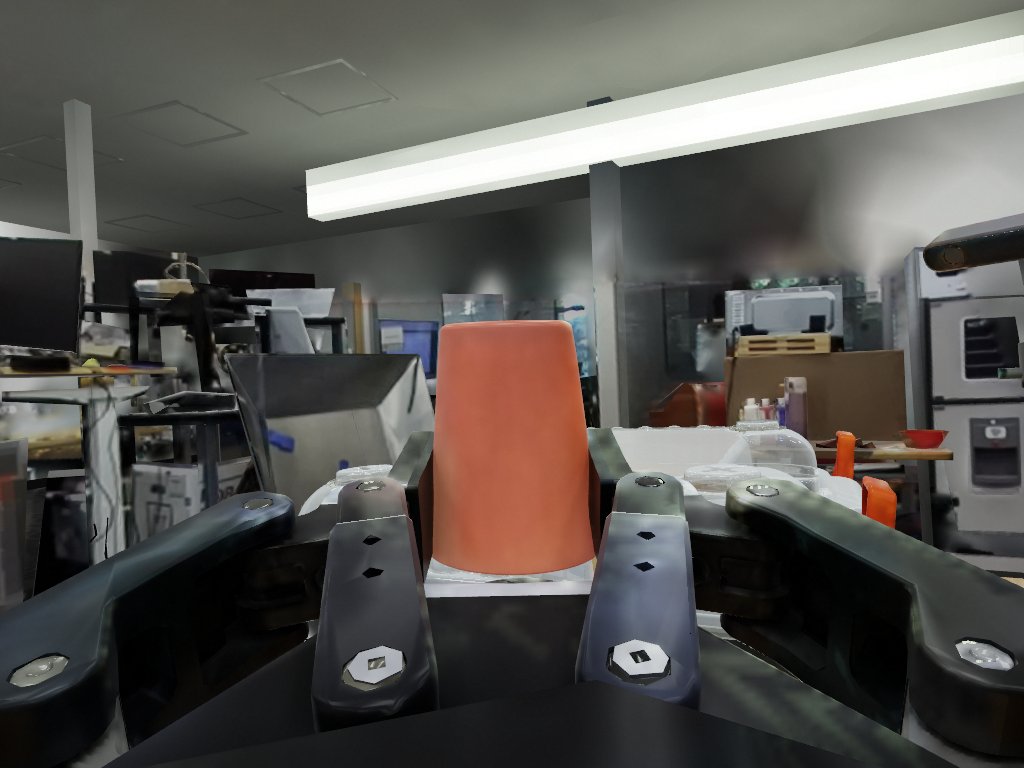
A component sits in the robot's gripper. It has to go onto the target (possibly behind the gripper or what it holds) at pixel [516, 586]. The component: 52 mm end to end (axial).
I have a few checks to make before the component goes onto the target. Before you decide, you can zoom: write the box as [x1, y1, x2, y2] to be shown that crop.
[280, 290, 690, 700]
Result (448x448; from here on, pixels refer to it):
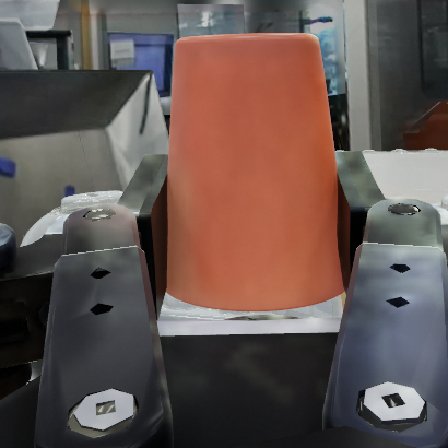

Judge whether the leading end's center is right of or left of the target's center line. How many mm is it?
left, 0.2 mm
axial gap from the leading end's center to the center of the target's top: 10.2 mm

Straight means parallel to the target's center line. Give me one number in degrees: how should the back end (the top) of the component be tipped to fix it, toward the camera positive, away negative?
-3°

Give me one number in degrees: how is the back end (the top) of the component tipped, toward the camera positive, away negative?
+3°

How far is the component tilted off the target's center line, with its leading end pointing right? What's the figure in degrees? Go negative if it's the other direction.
0
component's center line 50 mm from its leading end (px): [246, 46]
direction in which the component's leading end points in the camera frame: [0.04, 1.00, 0.07]
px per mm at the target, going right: 4.6
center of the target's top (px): [258, 324]
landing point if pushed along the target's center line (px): [258, 328]
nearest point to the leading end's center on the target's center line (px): [256, 277]
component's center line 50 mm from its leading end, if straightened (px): [245, 47]
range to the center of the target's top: 16.1 cm
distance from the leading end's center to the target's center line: 2.4 mm
